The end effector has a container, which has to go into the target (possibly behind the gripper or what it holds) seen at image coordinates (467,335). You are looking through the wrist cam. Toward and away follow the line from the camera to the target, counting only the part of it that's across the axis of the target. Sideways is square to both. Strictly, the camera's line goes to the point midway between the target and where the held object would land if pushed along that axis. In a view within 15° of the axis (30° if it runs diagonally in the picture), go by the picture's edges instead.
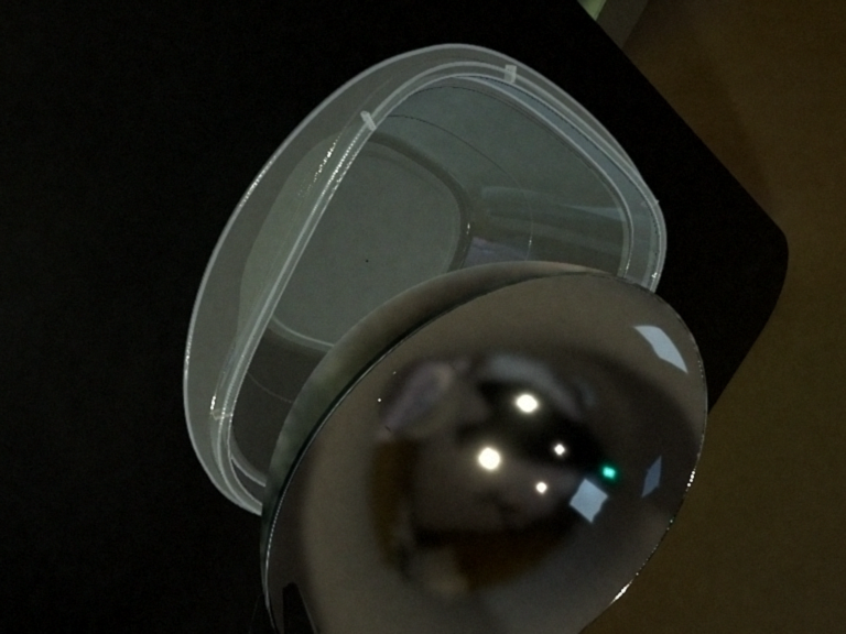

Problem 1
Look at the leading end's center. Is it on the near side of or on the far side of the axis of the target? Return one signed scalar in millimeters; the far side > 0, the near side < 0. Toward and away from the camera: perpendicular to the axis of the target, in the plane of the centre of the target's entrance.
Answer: -1

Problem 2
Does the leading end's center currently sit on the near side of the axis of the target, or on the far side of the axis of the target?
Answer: Near side

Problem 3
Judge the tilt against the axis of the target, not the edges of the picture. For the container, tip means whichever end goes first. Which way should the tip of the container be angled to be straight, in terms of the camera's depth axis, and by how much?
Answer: Toward the camera, 8.8°

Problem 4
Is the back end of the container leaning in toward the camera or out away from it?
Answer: toward

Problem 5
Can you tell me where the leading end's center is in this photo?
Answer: (420, 397)

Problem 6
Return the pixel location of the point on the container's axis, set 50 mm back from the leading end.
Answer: (500, 488)

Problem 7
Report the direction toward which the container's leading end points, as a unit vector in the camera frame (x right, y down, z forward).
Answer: [-0.42, -0.35, 0.84]

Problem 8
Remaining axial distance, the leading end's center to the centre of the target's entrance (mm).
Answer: 4 mm

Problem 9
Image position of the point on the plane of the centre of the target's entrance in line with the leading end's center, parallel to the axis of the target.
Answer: (414, 391)
